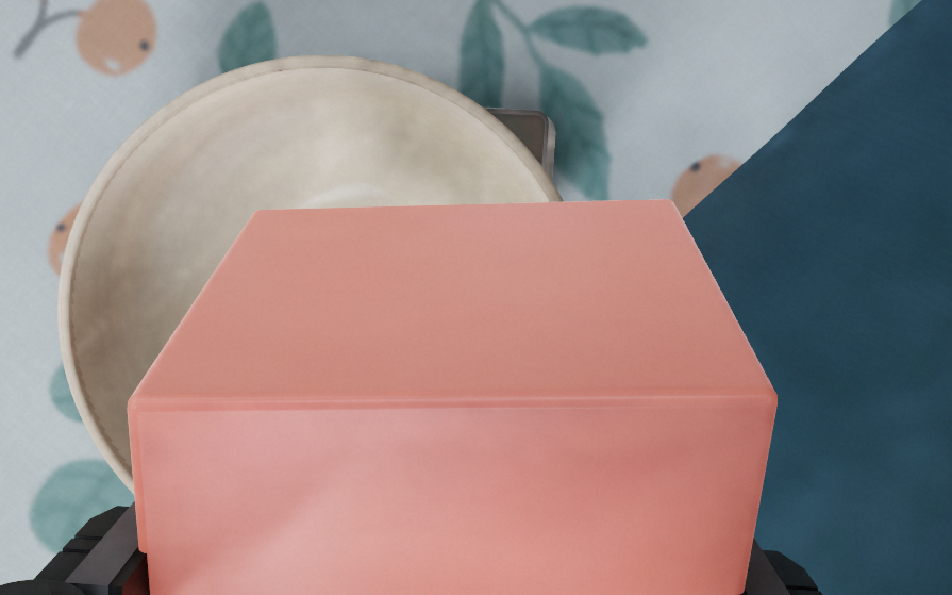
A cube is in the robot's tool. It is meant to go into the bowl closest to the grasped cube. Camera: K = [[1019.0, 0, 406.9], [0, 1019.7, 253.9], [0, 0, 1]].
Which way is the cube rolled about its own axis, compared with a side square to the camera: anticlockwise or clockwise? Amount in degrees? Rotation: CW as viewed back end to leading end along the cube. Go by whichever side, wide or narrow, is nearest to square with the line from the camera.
1° anticlockwise
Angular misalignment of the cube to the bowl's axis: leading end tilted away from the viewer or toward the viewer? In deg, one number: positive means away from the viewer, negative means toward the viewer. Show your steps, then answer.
If it were straight, the cube would be seen about 19° from end-on
It's seen about 29° from end-on
Its back end leans 29 - 19 = 10° away from the viewer, so its leading end points toward the viewer
Answer: -10
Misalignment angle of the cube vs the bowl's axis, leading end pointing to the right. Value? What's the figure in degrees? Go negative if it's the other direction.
2
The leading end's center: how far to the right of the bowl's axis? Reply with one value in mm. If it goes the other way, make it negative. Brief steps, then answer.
Leading end at (450, 394), bowl at (325, 330)
Gap along the axis ≈ 37.6 mm
Pushed straight in, it lands at (446, 336)
Its miss has a component of 121.0 px to the right
Scale that way ≈ 4.58 px/mm
Offset = 121.0 / 4.58 = 26.4 mm
Answer: 26.4
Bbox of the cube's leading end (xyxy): [251, 179, 674, 583]
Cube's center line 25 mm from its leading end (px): (445, 471)
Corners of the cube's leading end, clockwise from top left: (251, 179), (674, 199), (625, 583), (263, 558)
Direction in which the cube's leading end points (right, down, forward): [0.07, -0.36, 0.93]
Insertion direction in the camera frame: [0.02, -0.20, 0.98]
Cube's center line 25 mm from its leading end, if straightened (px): (454, 447)
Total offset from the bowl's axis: 26.5 mm
